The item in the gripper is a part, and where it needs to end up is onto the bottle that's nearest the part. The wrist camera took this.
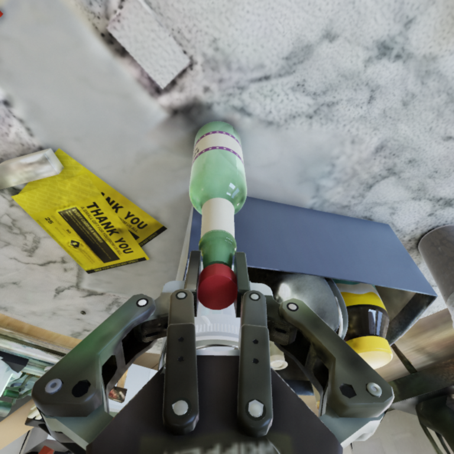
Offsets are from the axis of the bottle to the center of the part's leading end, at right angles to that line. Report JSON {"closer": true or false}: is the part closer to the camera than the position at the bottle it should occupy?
{"closer": false}

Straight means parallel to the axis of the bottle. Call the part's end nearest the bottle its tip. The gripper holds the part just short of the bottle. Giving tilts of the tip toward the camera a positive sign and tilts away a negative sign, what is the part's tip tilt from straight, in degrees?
-22.9°
